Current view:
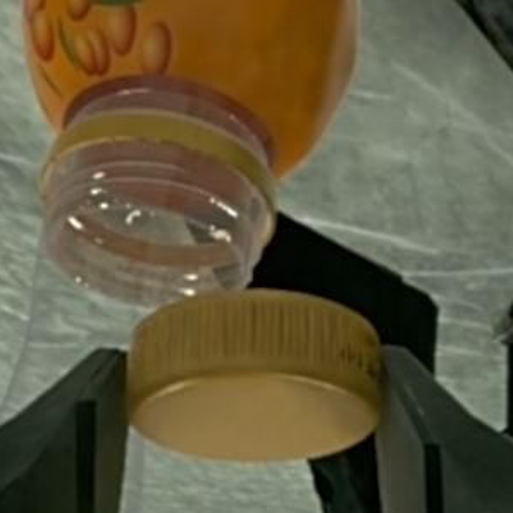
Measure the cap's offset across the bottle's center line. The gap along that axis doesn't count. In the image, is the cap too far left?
No
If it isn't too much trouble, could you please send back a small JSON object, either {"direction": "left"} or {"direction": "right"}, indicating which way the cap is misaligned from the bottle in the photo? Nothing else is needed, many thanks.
{"direction": "right"}
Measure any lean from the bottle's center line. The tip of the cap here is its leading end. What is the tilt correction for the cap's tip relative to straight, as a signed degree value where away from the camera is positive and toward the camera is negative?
-1.6°
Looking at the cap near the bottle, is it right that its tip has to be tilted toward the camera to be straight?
Yes
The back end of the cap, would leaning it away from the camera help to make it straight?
Yes
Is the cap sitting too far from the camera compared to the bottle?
Yes
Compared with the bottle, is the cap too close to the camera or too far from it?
Too far
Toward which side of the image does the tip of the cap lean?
Left
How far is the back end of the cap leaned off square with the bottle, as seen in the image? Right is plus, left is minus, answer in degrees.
5.4°
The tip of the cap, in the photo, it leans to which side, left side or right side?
left
